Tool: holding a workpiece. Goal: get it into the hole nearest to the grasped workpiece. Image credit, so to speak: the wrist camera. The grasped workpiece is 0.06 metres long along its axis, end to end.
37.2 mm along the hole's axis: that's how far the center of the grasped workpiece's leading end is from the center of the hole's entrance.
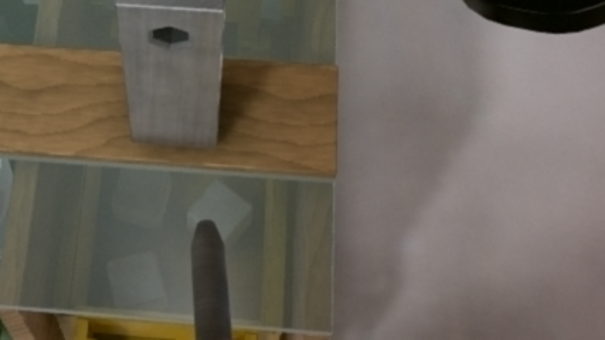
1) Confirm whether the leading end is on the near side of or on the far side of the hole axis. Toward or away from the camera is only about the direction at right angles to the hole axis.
near side
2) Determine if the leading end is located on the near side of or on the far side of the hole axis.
near side
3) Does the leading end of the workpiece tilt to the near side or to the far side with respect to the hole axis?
far side
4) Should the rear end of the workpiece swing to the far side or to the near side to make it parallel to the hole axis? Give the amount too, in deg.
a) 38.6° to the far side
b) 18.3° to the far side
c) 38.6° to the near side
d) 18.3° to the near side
b
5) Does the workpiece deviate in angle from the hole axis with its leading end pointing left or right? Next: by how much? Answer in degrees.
left, 6.0°
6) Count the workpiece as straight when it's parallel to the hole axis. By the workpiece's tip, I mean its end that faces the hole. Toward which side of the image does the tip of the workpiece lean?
Left
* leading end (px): (206, 224)
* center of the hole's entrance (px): (170, 37)
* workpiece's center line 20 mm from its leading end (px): (212, 325)
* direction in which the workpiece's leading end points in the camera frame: [-0.01, -0.70, 0.71]
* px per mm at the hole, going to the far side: 2.4
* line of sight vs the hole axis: 63.2°
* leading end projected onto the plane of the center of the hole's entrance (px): (218, 34)
